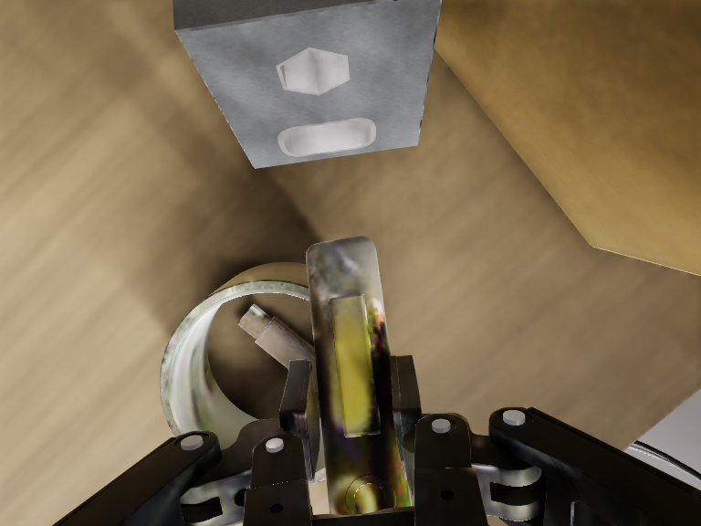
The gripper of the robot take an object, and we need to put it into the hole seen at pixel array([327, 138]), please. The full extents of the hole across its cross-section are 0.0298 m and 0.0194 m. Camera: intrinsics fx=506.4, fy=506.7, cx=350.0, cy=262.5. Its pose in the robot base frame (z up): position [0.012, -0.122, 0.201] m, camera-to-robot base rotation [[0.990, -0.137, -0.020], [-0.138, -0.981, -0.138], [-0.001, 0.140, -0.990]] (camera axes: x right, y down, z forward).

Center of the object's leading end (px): [339, 242]
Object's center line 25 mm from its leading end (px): [347, 308]
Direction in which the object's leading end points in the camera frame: [-0.11, -0.94, 0.32]
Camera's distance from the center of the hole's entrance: 17.8 cm
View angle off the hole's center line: 62°
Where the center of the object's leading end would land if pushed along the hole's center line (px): [329, 164]
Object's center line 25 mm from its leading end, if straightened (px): [348, 309]

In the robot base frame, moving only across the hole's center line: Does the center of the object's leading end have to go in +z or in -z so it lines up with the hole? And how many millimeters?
18.9 mm +z

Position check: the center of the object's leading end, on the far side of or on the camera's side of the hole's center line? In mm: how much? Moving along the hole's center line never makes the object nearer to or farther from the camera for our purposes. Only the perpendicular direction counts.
20.3 mm to the far side

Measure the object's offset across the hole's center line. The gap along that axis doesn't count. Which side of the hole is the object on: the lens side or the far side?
the far side

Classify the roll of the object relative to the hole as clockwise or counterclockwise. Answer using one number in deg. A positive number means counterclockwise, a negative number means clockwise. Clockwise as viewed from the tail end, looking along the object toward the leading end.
7

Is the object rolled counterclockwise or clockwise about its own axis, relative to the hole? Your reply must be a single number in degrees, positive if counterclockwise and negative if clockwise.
7

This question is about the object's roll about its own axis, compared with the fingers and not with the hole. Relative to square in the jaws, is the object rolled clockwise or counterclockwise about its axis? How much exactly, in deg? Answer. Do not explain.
7° counterclockwise

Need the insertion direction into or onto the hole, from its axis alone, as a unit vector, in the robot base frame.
[0.00, 0.93, -0.37]

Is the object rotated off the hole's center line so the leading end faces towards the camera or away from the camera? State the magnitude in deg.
5° away

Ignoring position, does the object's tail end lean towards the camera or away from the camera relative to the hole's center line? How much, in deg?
5° towards

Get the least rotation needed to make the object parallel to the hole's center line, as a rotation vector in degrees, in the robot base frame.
[5, 0, 0]

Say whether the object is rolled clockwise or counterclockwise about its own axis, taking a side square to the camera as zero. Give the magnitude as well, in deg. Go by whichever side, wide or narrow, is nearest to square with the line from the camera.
9° counterclockwise

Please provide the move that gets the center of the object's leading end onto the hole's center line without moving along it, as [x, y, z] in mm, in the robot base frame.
[1.2, 7.5, 18.9]

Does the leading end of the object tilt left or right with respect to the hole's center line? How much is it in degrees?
1° right
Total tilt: 5°
